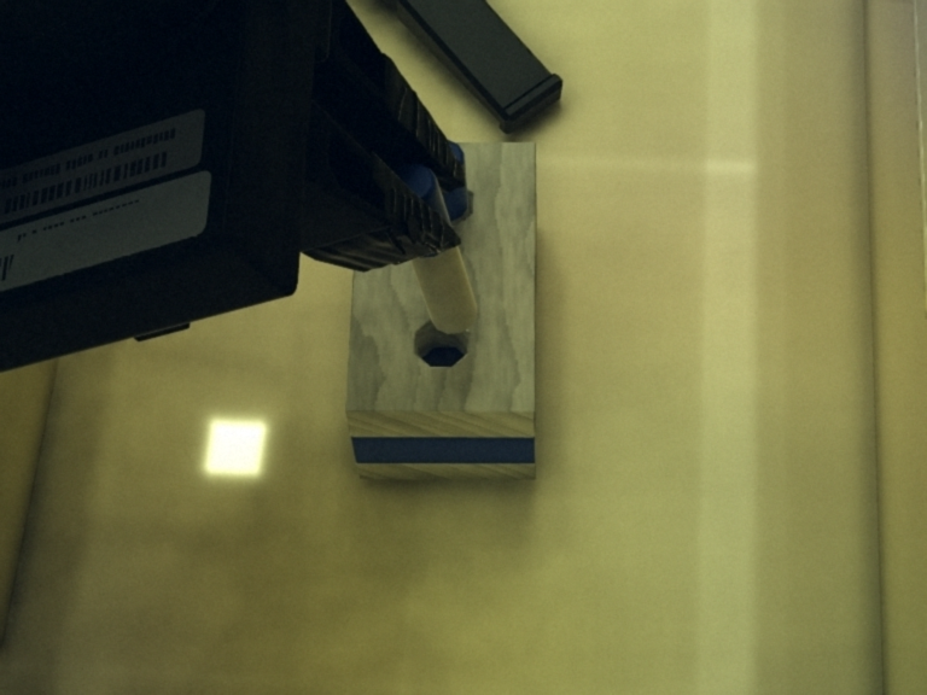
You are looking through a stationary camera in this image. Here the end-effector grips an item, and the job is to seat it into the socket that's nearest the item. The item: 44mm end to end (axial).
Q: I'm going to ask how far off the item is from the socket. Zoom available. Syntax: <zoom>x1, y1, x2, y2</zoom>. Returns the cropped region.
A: <zoom>370, 210, 570, 410</zoom>
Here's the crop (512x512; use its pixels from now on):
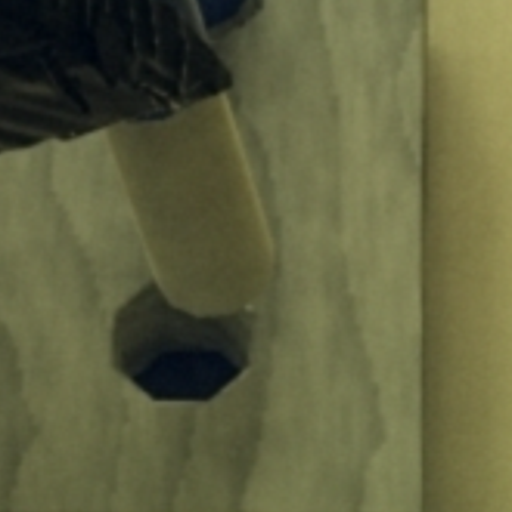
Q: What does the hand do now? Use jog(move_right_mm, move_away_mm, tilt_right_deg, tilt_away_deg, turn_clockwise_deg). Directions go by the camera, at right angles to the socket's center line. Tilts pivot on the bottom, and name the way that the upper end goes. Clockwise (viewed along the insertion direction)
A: jog(-2.9, 0.1, 7, -2, 0)
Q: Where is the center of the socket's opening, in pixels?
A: [183, 338]
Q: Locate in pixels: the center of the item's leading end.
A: [215, 267]
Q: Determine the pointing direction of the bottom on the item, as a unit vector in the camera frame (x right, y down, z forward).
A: [0.17, 0.50, 0.85]
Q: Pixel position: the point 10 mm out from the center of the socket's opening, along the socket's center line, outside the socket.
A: [176, 273]
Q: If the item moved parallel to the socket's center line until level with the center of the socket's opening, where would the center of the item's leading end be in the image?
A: [221, 336]
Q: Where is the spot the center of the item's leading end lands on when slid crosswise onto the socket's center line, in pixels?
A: [176, 269]
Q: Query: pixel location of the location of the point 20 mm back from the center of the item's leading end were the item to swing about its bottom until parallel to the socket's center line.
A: [203, 126]
